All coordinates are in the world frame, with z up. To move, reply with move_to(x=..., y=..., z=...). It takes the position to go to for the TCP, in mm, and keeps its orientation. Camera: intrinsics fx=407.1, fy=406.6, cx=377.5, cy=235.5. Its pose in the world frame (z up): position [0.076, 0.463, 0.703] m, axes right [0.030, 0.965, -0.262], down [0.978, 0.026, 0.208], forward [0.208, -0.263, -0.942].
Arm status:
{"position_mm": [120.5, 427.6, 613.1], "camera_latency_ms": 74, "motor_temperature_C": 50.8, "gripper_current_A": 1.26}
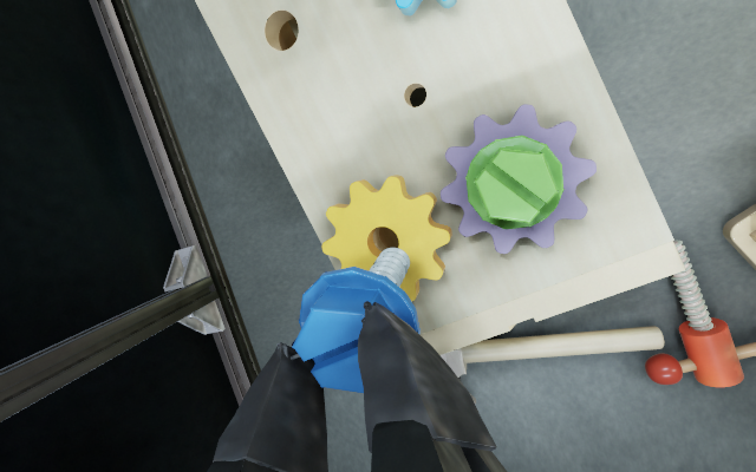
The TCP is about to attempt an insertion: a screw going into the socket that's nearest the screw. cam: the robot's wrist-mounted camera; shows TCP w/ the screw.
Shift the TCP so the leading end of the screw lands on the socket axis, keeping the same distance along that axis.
move_to(x=117.5, y=418.5, z=613.1)

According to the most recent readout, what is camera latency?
74 ms

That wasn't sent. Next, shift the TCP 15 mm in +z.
move_to(x=120.5, y=427.6, z=628.1)
